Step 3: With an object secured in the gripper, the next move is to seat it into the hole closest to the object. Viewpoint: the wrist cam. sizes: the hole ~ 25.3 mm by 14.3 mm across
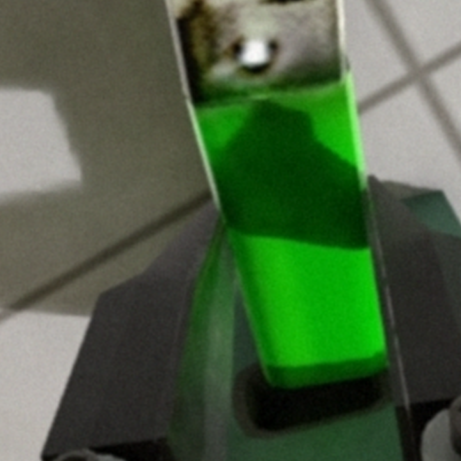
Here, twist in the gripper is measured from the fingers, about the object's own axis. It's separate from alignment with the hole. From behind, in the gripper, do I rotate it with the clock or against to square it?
with

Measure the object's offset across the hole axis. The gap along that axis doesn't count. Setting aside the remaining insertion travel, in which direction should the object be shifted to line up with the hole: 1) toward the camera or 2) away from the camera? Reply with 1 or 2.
1

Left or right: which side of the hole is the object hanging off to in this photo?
right

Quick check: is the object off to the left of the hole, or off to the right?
It's off to the right.

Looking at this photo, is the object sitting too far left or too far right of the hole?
It's sitting too far right.

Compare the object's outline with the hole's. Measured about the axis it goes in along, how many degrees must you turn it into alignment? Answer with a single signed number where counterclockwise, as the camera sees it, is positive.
+7 degrees
